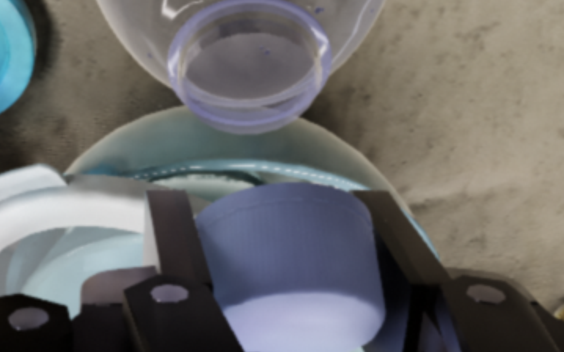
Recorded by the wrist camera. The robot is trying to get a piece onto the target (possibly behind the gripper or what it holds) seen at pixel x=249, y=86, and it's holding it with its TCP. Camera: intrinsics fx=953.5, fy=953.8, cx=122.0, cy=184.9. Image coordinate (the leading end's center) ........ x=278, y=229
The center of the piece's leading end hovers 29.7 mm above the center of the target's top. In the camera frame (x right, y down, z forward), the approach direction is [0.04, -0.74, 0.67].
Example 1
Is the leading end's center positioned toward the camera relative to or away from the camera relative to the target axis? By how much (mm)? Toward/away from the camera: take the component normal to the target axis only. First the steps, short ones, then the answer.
Leading end at x=278, y=229, target at x=249, y=86
Gap along the axis ≈ 29.7 mm
Pushed straight on, it lands at x=267, y=108
Its miss has a component of 23.5 px away from the camera
Scale that way ≈ 3.98 px/mm
Offset = 23.5 / 3.98 = 5.9 mm
=> Away, 5.9 mm

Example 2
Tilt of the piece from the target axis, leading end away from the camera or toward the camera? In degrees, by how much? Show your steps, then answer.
Leading end at x=278, y=229
10 mm back along its center line: x=285, y=283
If it were straight, that would be at x=283, y=277
The difference has a component of 7.0 px away from the camera
At about 3.73 px/mm, that's 7.0 / 3.73 = 1.9 mm
Its back end leans asin(1.9 / 10) = 11° that way, so its leading end points toward the camera
=> Toward, 11°

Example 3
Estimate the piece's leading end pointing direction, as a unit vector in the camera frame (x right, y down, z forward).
[-0.02, -0.85, 0.53]

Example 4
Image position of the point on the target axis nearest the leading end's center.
x=258, y=207
